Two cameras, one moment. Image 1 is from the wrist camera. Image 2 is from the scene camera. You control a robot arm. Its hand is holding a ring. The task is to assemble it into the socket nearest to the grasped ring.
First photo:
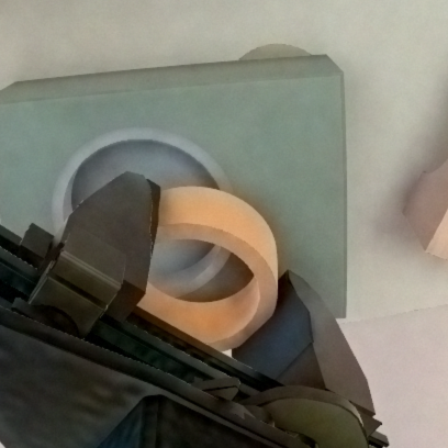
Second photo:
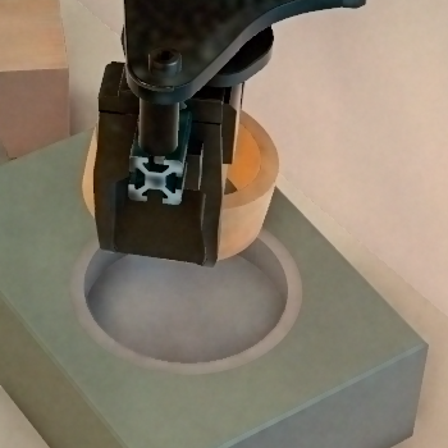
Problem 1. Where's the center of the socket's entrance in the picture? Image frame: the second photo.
(186,286)

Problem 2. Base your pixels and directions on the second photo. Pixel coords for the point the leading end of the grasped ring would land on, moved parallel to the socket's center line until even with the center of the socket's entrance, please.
(172,236)

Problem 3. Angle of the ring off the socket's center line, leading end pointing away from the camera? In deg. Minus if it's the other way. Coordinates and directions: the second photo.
-4

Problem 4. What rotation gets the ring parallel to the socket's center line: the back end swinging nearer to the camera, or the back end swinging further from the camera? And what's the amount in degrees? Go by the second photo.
Nearer, 4°

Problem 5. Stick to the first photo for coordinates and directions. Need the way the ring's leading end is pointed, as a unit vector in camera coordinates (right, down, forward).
[0.11, -0.48, 0.87]

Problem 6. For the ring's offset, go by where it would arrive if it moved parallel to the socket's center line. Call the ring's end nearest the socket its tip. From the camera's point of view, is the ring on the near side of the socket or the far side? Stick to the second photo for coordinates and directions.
The far side.

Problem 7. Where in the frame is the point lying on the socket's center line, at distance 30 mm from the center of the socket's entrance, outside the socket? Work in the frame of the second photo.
(191,188)

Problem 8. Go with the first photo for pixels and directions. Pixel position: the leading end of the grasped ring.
(196,254)

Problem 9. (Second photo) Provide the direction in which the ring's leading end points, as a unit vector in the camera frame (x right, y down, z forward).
[-0.28, 0.71, 0.65]

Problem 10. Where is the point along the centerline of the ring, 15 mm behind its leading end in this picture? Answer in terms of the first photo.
(190,293)

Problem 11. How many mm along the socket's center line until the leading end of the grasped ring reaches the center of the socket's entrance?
11.6 mm

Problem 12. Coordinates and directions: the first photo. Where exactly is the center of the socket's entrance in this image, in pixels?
(143,219)

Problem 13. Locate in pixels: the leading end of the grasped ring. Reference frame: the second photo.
(173,199)

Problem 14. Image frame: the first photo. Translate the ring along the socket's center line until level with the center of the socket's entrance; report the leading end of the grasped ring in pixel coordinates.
(199,235)

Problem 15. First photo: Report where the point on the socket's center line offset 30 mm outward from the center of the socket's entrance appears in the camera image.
(123,271)

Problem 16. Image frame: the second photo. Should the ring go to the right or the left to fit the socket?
It should go to the right.

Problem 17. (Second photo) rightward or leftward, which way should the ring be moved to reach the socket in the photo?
rightward
